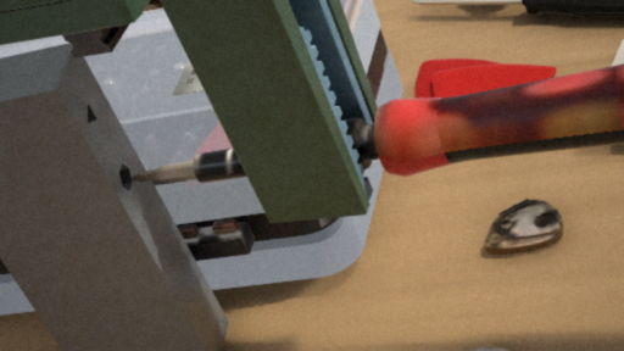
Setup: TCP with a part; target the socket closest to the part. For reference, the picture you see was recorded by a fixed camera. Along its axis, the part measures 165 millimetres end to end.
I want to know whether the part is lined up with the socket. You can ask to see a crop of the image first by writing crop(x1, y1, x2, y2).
crop(90, 90, 250, 250)
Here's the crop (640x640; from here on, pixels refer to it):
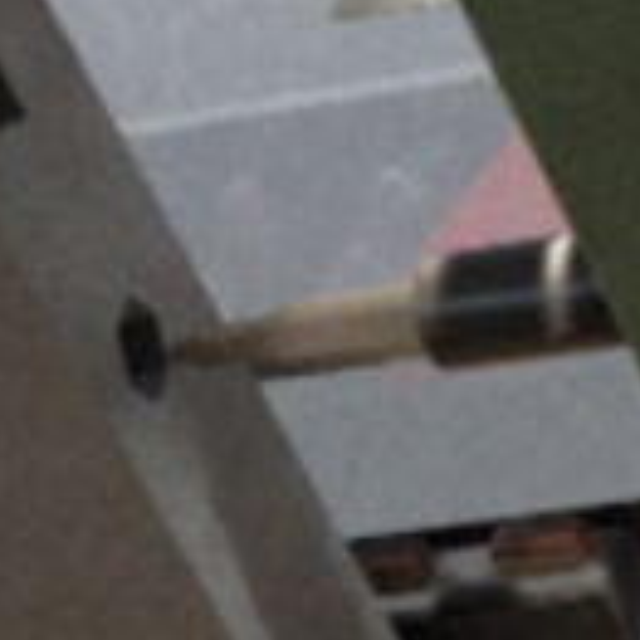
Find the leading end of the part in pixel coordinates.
(171, 354)
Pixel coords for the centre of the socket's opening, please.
(143, 350)
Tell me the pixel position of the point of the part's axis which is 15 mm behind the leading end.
(389, 321)
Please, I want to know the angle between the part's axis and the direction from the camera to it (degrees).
60
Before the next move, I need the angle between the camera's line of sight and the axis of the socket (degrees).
65
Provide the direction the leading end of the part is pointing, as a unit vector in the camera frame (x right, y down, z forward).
[-0.91, 0.13, 0.39]
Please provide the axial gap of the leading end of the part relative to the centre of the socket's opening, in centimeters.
0.0
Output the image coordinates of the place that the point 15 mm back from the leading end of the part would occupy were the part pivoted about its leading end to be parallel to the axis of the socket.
(398, 312)
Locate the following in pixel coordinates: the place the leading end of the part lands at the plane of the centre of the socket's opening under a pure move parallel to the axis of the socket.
(167, 355)
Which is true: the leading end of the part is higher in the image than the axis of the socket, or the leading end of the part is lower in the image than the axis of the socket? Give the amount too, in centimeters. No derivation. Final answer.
0.1 cm lower
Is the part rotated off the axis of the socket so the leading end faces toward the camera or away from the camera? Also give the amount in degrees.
5 degrees away
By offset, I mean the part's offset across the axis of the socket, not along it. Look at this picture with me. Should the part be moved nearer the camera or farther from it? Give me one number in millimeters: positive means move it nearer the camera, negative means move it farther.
+3 mm
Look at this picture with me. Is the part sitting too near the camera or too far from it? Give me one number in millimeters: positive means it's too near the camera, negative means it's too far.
-3 mm
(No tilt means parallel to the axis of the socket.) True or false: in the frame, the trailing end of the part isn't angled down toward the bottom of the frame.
False
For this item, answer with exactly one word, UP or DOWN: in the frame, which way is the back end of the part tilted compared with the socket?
DOWN
